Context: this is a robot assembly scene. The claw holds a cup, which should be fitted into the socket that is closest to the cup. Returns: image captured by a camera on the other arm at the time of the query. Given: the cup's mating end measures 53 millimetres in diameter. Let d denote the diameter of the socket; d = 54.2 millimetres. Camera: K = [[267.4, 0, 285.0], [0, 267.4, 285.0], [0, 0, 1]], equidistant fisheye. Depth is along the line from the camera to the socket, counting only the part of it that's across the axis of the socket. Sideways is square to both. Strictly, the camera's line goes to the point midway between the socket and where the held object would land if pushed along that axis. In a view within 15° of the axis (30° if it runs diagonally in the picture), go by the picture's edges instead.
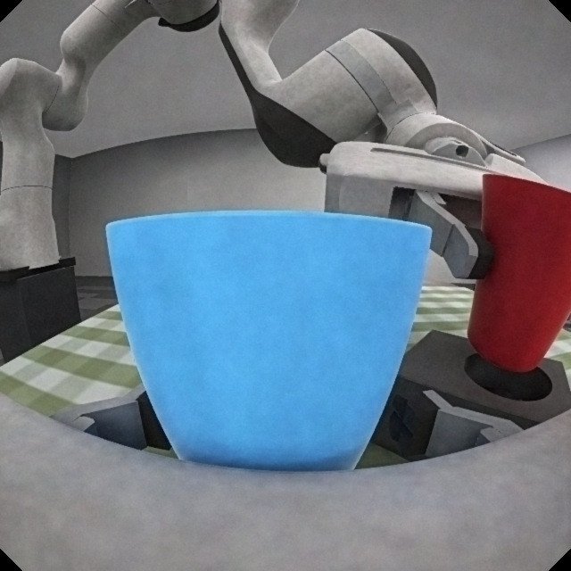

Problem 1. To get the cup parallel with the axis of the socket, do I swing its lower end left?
No

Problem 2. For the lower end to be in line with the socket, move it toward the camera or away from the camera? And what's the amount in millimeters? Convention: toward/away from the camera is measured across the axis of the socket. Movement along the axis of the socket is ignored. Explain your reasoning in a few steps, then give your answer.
Lower end at x=503, y=345, socket at x=508, y=373
Gap along the axis ≈ 11.1 mm
Pushed straight in, it lands at x=498, y=364
Its miss has a component of 5.2 px away from the camera
Scale that way ≈ 0.73 px/mm
Offset = 5.2 / 0.73 = 7.1 mm
So: Toward, 7.1 mm

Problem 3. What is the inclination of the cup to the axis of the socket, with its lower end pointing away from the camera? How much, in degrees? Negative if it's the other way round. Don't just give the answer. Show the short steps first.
If it were straight, the cup would be seen about 72° from end-on
It's seen about 63° from end-on
Its upper end leans 72 - 63 = 9° toward the camera, so its lower end points away from the camera
So: 9

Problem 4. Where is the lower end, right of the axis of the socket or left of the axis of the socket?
Left

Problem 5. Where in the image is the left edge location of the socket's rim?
x=465, y=359

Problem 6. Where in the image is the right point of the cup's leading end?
x=538, y=362

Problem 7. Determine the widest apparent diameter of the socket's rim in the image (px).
92 px

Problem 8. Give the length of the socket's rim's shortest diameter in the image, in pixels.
42 px

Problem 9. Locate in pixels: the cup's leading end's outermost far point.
x=509, y=329

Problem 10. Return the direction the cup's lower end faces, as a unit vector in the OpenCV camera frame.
[-0.01, 0.91, 0.41]

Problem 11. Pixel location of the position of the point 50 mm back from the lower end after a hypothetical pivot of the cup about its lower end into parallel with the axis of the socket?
x=519, y=251
